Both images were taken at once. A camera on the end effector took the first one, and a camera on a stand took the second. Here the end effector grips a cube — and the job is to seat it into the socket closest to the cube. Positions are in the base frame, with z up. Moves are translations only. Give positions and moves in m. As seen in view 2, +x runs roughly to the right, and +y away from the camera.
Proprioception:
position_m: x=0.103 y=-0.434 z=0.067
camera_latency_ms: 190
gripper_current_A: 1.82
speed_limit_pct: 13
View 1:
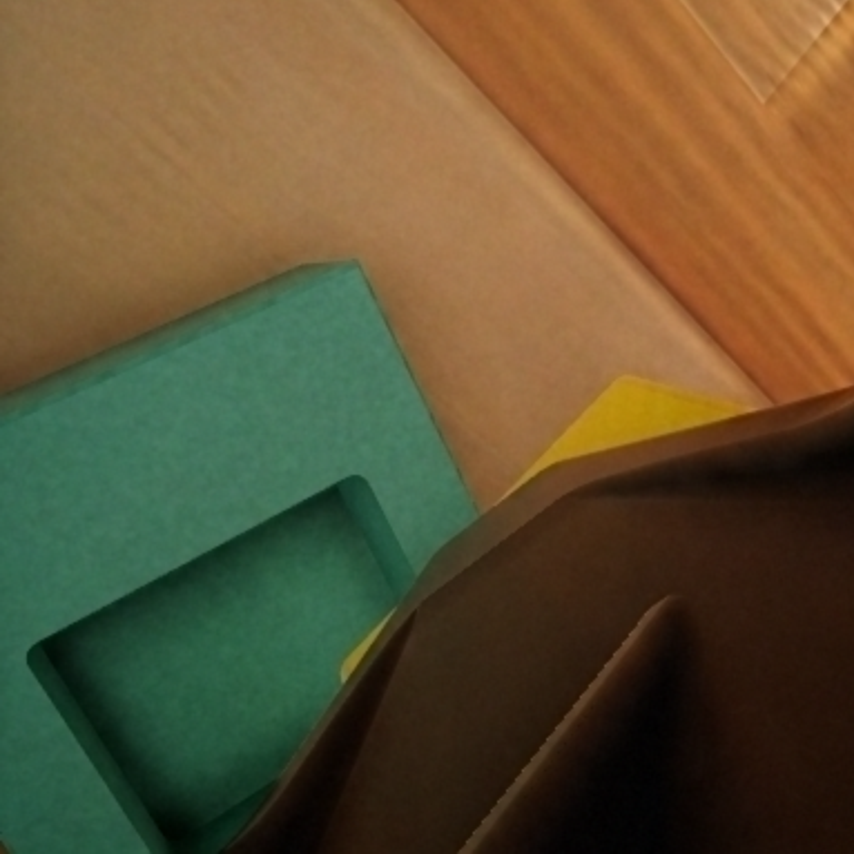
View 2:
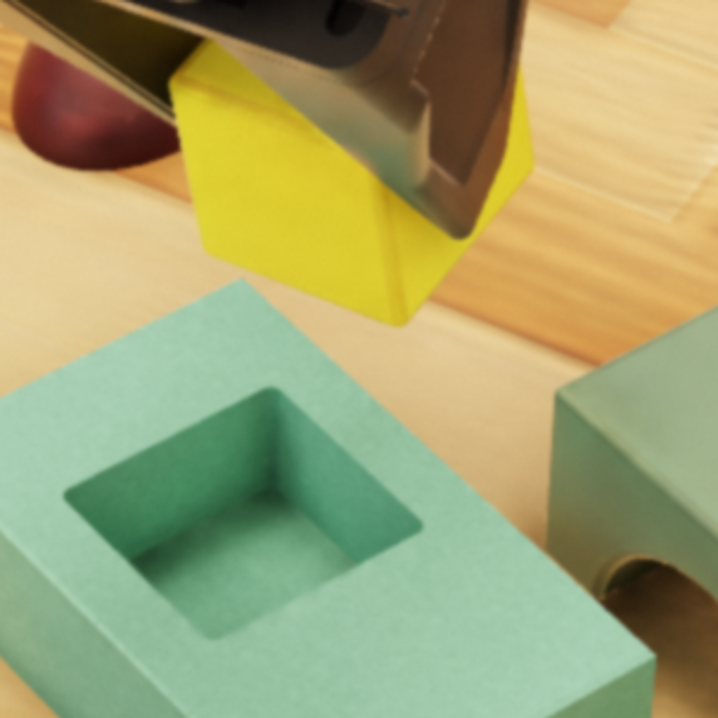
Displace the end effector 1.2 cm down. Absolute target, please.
x=0.103 y=-0.434 z=0.055

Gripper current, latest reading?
1.82 A
